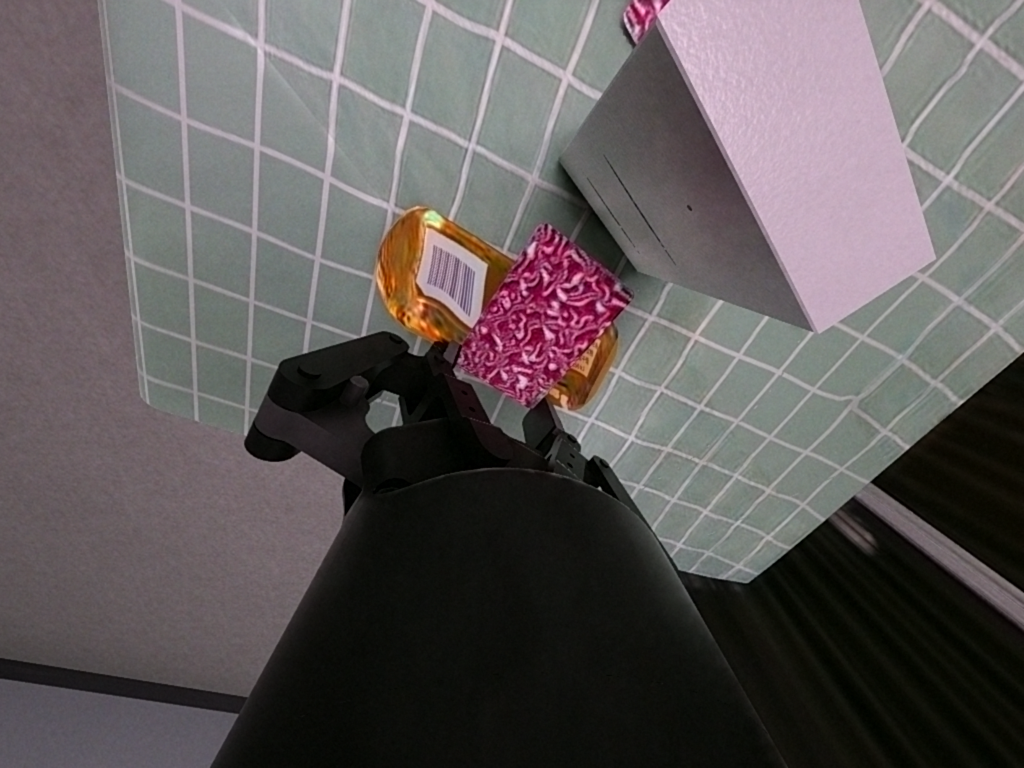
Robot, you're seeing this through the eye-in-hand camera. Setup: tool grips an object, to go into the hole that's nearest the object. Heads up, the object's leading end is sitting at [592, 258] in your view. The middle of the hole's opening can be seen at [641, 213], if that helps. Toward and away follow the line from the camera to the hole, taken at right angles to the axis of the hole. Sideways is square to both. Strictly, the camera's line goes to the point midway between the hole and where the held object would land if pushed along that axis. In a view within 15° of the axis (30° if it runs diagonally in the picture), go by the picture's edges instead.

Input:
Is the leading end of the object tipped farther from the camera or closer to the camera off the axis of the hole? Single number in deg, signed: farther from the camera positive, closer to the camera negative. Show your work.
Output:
If it were straight, the object would be seen about 83° from end-on
It's seen about 93° from end-on
Its rear end leans 93 - 83 = 10° farther from the camera, so its leading end points closer to the camera
Final answer: -10
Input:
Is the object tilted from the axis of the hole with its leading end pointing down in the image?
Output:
No
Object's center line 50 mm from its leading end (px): [528, 340]
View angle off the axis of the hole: 74°
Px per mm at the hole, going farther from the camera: 0.8
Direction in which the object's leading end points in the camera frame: [0.55, -0.69, -0.47]
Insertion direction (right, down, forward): [0.73, -0.61, -0.30]
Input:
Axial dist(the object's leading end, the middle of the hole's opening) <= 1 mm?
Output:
No
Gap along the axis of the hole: 25.7 mm
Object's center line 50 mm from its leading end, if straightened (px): [512, 330]
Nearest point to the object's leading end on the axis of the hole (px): [592, 257]
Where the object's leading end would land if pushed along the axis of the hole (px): [640, 214]
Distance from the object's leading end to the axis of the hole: 1.9 mm
